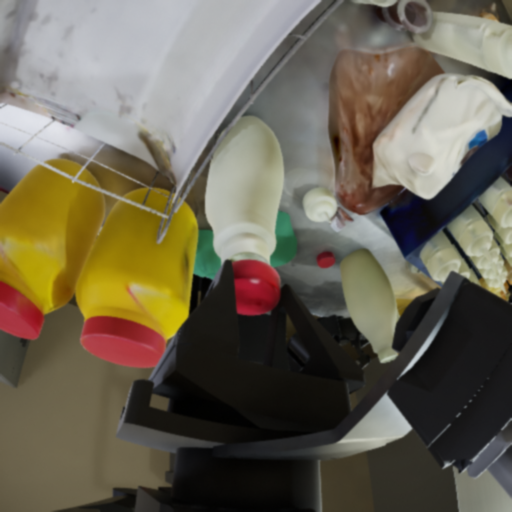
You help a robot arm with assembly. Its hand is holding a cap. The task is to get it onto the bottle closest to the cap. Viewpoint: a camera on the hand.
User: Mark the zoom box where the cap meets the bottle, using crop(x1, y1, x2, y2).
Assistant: crop(180, 220, 290, 330)
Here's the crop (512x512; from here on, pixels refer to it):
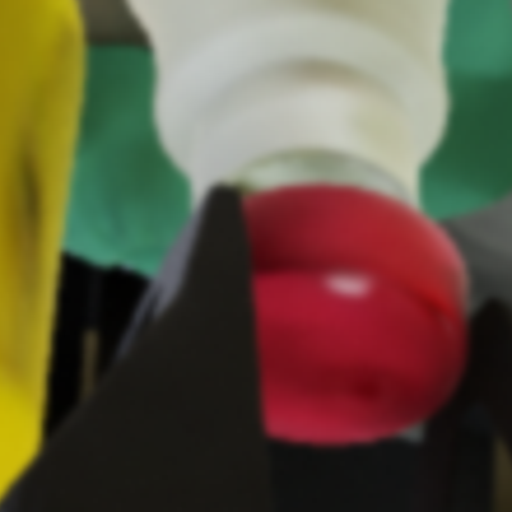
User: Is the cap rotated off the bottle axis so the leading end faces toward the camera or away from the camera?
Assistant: away
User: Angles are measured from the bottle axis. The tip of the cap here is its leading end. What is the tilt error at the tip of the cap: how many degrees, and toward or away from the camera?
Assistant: 5.6° away from the camera
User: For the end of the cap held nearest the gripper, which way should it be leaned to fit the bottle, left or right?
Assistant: right
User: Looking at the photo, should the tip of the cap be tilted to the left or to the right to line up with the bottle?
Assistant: To the left.
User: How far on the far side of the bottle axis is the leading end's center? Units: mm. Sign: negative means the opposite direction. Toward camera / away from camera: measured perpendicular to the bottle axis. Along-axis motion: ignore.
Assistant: -4.2
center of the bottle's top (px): [306, 227]
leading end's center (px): [325, 285]
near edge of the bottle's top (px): [302, 150]
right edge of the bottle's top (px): [420, 221]
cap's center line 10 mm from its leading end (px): [321, 342]
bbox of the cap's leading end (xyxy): [185, 181, 467, 372]
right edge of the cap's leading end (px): [467, 287]
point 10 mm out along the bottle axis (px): [309, 283]
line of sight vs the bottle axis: 50.6 degrees
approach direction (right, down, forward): [-0.06, -0.74, 0.67]
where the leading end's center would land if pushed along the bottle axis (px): [320, 208]
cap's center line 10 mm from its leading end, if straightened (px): [328, 346]
